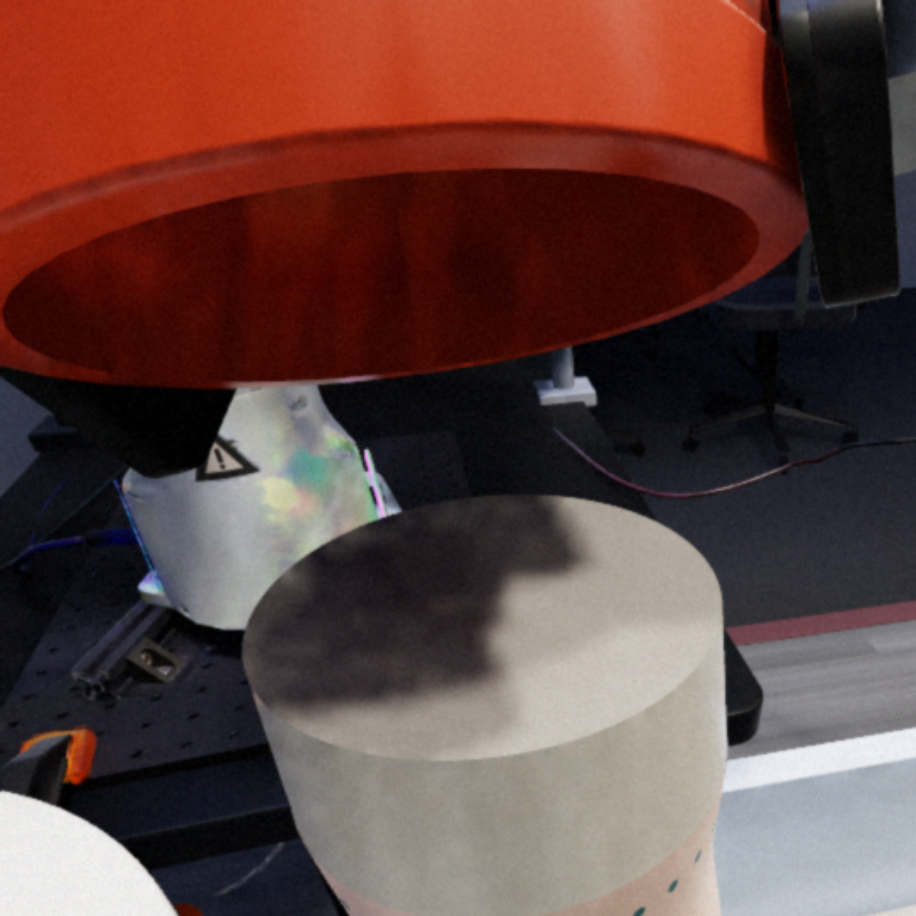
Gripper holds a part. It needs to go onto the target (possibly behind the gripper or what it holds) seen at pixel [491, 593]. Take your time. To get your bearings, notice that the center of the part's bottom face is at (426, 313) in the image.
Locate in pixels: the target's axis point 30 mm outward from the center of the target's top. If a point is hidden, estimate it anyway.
(452, 366)
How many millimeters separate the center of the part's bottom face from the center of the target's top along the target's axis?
36.5 mm
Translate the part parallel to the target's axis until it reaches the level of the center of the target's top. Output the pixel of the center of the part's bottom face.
(481, 613)
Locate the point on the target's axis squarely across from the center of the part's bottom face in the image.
(442, 302)
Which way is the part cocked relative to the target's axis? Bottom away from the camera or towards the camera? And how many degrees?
25° towards
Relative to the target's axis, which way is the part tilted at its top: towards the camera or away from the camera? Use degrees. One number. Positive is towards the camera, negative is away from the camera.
-25
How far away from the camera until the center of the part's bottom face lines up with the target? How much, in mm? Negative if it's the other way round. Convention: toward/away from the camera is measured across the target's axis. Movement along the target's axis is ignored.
+4.4
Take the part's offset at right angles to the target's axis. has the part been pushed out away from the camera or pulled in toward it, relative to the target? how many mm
pulled in toward the camera, 4.4 mm
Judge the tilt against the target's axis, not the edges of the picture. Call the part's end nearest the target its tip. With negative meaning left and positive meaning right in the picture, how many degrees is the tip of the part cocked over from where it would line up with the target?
3°
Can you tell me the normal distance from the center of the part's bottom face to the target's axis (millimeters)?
4.8
